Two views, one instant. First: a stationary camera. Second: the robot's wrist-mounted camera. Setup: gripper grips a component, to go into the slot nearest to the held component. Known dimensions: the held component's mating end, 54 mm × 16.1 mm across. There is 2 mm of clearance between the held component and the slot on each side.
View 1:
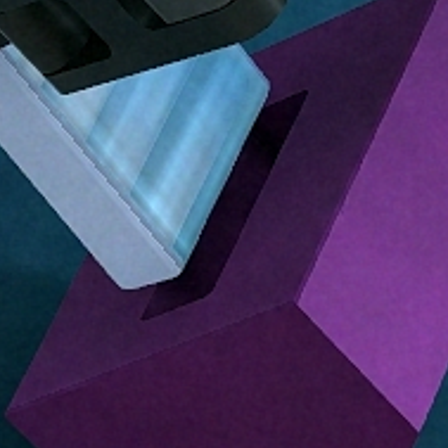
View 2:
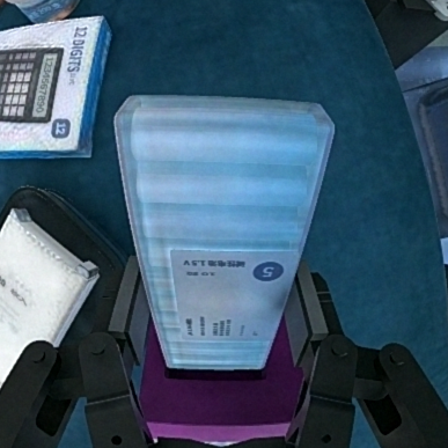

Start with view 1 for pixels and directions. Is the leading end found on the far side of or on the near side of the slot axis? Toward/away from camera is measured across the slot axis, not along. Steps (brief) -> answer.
View 1: leading end at (200, 189), slot at (225, 203)
View 2: leading end at (215, 358), slot at (215, 365)
Let g be the gap along the axis, d the offset away from view 1's camera, and s the offset to the right in view 1
s ≈ -1.7 mm
In view 1 it looks 5.3 mm out along the axis: 0.93 g + 0.38 d = 5.3
In view 2 it looks -0.1 mm across the axis (right is positive): 0.69 d + 0.73 s = -0.1
Solving: g = 5.0 mm, d = 1.7 mm
Final answer: Far side
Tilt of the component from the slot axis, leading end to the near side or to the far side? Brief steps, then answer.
Leading end at (200, 189)
20 mm back along its center line: (141, 116)
If it were straight, that would be at (133, 119)
The difference has a component of 3.0 px to the near side
At about 1.86 px/mm, that's 3.0 / 1.86 = 1.6 mm
Its tail end leans asin(1.6 / 20) = 5° that way, so its leading end points to the far side
Final answer: Far side
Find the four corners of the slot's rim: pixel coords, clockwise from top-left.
(239, 118), (311, 87), (211, 294), (138, 323)
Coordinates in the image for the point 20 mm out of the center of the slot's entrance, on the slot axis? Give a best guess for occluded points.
(158, 133)
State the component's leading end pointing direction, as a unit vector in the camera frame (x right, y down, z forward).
[0.56, 0.69, 0.47]
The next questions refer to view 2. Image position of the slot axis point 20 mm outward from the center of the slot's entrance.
(215, 348)
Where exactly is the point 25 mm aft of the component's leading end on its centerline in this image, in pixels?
(215, 339)
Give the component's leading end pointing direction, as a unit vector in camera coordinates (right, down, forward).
[-0.07, 0.80, 0.60]
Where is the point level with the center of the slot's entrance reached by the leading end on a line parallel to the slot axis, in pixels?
(215, 362)
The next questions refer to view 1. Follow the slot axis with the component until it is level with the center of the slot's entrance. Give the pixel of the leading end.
(217, 207)
